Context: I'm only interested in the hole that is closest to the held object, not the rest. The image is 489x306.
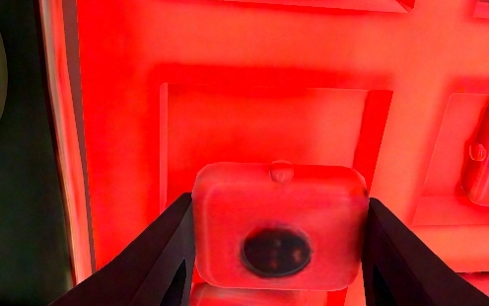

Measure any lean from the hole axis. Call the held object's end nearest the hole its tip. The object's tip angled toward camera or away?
away

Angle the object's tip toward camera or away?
toward

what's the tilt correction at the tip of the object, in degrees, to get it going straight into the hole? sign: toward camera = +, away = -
+2°

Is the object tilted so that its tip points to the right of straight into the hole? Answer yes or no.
yes

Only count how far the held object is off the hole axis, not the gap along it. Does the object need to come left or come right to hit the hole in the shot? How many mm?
Right, 1.2 mm

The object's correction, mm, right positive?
1.2 mm

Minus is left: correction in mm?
1.2 mm

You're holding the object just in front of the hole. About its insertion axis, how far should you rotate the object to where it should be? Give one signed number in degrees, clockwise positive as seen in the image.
+5°

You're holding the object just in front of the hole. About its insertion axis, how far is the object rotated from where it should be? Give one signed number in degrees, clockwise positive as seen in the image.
-5°

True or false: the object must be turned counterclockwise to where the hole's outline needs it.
False

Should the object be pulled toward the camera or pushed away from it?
pulled
